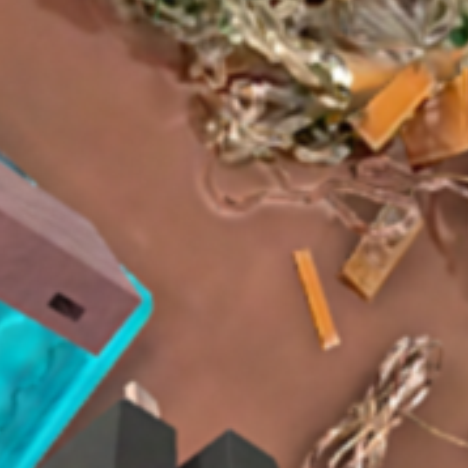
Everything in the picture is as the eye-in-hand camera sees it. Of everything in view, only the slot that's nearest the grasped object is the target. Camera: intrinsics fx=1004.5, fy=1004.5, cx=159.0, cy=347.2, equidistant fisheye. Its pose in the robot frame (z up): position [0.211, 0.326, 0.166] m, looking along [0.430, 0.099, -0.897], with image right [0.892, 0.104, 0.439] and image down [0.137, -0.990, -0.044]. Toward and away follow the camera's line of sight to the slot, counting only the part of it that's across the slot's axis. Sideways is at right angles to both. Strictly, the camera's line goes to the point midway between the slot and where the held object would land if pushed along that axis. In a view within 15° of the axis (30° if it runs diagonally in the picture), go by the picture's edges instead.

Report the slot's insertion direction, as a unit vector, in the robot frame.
[0.00, 0.53, -0.85]
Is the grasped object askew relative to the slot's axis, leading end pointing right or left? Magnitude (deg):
Hard to tell from this view: somewhere between 2° left and 35° right. A closer look or another angle would help.
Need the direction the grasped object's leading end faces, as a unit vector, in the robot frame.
[0.18, 0.60, -0.78]
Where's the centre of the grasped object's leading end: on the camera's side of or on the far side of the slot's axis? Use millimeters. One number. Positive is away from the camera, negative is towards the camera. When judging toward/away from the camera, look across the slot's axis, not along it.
2.7
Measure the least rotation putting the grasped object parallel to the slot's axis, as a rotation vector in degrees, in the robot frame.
[-5, 9, 6]
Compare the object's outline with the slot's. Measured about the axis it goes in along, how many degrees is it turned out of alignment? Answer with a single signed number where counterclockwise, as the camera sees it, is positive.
-10 degrees
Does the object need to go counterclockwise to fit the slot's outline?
Yes
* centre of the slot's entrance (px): (66, 307)
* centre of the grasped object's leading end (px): (140, 394)
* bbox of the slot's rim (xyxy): [46, 291, 86, 322]
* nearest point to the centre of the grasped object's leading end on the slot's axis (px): (109, 389)
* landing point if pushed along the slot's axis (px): (94, 313)
